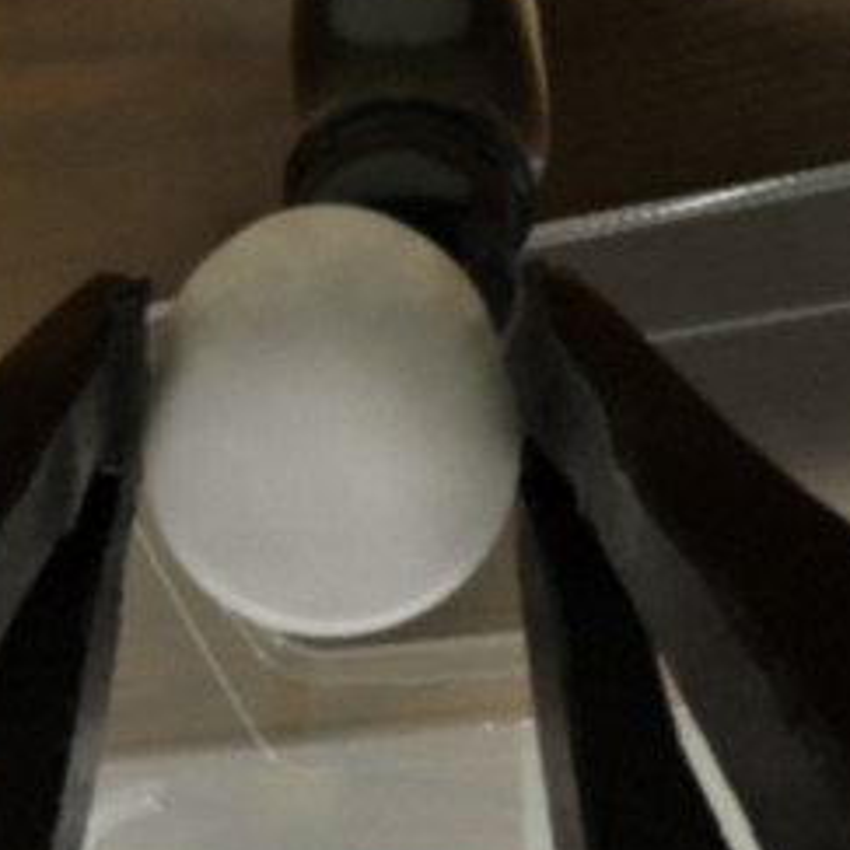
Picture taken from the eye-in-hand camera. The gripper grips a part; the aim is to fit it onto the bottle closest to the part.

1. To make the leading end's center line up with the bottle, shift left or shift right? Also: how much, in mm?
6 mm right

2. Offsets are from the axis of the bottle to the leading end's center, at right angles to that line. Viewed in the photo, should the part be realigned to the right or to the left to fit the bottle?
Right

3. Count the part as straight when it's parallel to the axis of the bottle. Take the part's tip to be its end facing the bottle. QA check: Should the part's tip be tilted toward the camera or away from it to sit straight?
The tip should be tilted 24° toward the camera.

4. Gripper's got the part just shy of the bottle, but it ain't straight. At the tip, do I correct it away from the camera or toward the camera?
Toward

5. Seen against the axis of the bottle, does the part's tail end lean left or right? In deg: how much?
6 degrees right

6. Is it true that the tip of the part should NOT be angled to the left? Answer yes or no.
yes

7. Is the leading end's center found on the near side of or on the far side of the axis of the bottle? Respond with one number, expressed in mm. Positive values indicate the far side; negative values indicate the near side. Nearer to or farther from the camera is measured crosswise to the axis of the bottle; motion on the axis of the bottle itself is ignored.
1

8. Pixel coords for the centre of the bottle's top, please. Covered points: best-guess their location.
(397, 288)

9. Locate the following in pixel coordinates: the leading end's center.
(327, 354)

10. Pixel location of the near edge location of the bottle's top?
(413, 191)

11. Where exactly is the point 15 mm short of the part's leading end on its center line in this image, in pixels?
(331, 422)

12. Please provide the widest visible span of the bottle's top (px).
237

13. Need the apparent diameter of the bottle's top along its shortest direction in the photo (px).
183

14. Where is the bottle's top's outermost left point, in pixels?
(281, 269)

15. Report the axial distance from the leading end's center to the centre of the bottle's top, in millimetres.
10

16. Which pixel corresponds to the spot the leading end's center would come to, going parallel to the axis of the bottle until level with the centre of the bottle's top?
(340, 284)

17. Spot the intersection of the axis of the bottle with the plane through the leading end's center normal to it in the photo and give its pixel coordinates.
(390, 359)

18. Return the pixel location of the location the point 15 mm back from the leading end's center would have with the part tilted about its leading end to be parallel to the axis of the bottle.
(304, 484)
